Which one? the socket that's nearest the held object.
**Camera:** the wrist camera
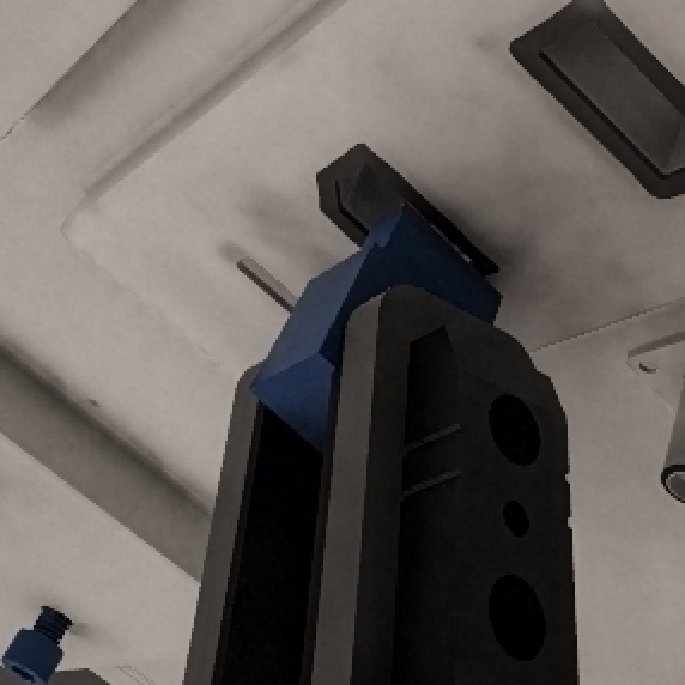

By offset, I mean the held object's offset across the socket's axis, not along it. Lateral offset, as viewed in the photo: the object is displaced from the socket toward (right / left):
Right
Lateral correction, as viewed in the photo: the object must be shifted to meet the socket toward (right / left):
Left
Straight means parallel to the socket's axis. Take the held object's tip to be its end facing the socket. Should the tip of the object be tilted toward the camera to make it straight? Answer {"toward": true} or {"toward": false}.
{"toward": true}
